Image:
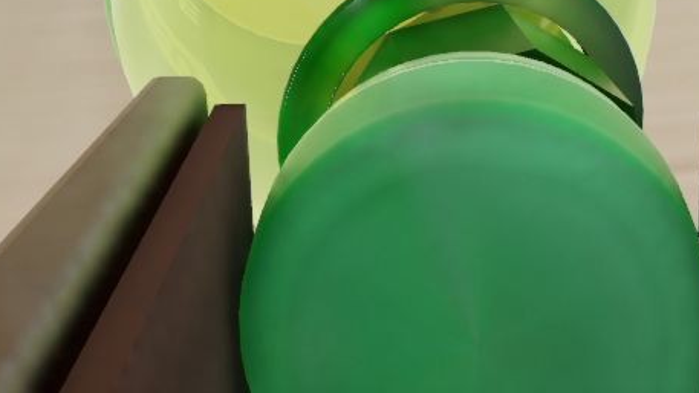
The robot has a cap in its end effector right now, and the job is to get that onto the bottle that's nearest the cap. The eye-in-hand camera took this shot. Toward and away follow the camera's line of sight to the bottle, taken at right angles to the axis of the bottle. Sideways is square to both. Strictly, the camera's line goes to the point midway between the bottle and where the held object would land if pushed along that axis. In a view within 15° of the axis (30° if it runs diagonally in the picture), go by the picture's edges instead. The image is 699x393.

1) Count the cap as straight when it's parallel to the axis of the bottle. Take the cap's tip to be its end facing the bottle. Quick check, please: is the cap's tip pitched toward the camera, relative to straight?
No

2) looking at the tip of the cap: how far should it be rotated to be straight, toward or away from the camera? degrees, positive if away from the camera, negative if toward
-10.1°

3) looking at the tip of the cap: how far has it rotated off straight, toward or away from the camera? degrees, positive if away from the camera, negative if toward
+10.1°

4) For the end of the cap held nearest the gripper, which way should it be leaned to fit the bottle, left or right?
right

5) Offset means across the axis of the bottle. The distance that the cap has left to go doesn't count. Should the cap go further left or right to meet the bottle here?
right
